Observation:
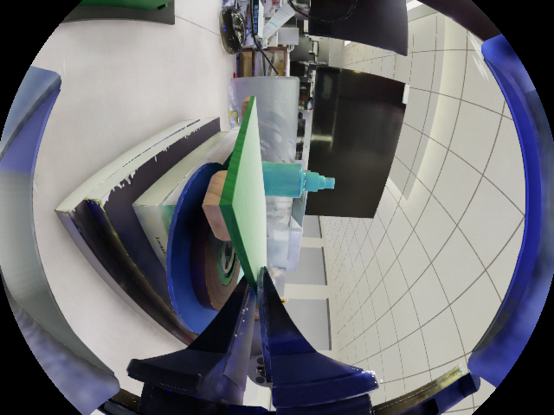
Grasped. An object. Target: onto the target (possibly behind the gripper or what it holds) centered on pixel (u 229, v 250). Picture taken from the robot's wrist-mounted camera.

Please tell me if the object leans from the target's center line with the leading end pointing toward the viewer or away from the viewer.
Toward

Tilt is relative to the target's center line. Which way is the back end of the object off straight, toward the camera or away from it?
Away from the camera, by 2°.

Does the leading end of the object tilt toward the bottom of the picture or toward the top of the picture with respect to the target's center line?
Down

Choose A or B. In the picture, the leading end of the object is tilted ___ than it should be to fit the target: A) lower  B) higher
A
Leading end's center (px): (246, 206)
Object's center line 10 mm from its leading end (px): (259, 205)
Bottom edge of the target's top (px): (227, 307)
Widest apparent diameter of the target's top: 124 px
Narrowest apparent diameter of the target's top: 36 px
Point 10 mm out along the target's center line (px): (242, 251)
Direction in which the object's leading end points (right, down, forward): [-1.00, 0.06, -0.01]
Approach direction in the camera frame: [-1.00, -0.06, 0.05]
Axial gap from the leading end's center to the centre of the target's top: 11.1 mm
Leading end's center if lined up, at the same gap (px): (243, 251)
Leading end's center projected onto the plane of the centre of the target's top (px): (232, 205)
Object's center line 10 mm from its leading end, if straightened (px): (259, 207)
